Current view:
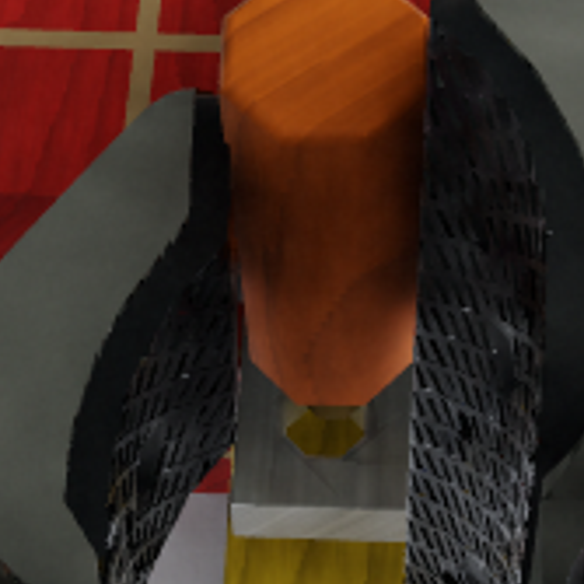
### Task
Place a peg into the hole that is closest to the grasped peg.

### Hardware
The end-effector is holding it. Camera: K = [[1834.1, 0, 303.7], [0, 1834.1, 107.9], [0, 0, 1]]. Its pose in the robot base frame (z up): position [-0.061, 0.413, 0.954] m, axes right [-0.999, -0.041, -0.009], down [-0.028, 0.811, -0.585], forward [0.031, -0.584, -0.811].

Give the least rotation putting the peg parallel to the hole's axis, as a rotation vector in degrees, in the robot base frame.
[5, -1, 0]
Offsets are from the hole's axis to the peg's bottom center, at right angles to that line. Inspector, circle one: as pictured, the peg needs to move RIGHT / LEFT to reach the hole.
Left
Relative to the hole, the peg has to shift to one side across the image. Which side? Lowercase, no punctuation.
left
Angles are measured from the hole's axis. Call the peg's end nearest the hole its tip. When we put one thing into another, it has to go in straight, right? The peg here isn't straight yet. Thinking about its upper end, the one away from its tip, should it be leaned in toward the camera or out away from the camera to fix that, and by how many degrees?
Out away from the camera, 5 degrees.
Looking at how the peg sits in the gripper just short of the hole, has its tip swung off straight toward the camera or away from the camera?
Its tip has swung 5° away from the camera.
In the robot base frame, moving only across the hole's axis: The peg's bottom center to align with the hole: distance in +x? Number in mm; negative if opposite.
+0.7
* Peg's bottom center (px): (333, 402)
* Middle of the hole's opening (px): (325, 414)
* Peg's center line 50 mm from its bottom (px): (327, 120)
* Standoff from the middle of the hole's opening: 2.4 mm
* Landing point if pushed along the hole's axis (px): (333, 414)
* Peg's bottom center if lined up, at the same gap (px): (325, 402)
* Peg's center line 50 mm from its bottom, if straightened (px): (336, 61)
